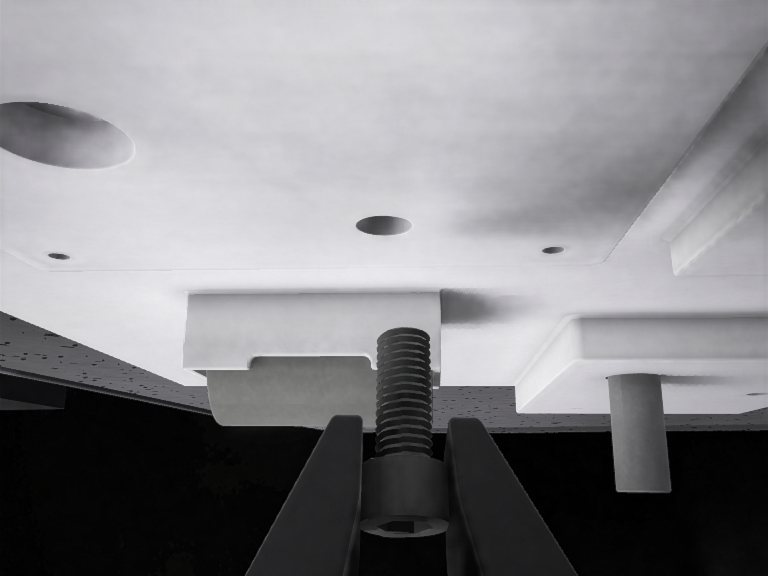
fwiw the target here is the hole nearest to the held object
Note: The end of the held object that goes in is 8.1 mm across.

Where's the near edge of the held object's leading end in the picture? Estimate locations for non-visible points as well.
(403,325)
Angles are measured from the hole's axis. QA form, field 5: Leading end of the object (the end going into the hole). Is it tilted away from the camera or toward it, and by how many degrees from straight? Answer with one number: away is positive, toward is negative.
16°
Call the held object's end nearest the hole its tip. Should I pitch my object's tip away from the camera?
No.
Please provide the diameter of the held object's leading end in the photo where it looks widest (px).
53 px
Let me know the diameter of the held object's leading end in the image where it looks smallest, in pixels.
24 px
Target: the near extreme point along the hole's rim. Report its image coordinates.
(383,216)
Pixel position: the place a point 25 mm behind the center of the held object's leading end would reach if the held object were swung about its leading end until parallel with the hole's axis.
(403,508)
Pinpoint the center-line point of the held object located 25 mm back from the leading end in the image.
(404,503)
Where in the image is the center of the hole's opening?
(384,226)
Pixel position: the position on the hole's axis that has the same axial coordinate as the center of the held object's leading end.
(383,338)
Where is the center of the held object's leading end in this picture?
(403,338)
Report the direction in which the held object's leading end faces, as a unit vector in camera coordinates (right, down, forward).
[0.01, -0.86, 0.52]
